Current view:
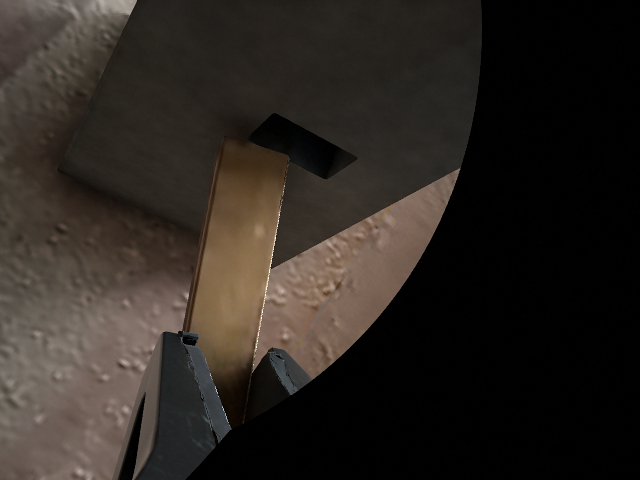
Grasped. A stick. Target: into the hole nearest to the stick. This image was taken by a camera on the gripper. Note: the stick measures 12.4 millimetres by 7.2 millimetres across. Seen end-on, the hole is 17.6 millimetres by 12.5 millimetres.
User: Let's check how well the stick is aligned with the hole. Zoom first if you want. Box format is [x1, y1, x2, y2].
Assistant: [20, 0, 380, 360]
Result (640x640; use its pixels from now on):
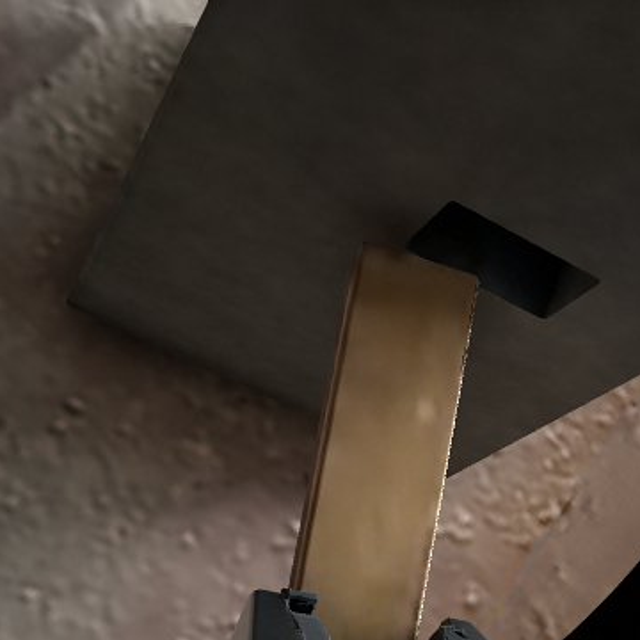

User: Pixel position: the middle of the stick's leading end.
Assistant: (414, 267)

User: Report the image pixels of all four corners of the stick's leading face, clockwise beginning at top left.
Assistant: (362, 237), (481, 269), (461, 294), (348, 264)

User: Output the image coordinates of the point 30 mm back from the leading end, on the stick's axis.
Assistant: (365, 552)

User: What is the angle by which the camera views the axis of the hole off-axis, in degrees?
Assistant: 60 deg

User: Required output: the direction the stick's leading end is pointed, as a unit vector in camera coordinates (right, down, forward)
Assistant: [0.13, -0.94, 0.31]

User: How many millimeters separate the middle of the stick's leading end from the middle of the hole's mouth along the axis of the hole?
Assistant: 2.7 mm

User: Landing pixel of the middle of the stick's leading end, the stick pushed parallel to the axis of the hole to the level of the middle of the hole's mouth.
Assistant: (422, 245)

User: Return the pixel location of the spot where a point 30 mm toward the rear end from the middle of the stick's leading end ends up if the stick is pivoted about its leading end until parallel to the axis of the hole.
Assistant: (317, 534)

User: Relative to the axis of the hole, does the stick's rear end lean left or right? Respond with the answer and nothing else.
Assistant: Right

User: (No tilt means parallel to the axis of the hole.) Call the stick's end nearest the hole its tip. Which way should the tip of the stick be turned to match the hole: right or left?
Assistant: Right

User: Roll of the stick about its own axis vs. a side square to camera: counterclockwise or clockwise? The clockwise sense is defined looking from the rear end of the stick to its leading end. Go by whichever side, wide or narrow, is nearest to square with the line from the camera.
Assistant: Clockwise

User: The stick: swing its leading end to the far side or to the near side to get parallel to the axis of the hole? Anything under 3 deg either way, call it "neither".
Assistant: Far side

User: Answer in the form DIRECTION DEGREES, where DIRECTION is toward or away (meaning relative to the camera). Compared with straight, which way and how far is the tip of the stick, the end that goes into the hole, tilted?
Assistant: toward 4

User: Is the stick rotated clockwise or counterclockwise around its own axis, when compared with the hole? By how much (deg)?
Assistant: Counterclockwise, 8 deg

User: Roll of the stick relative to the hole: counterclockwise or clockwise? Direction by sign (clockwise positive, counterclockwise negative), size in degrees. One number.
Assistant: -8
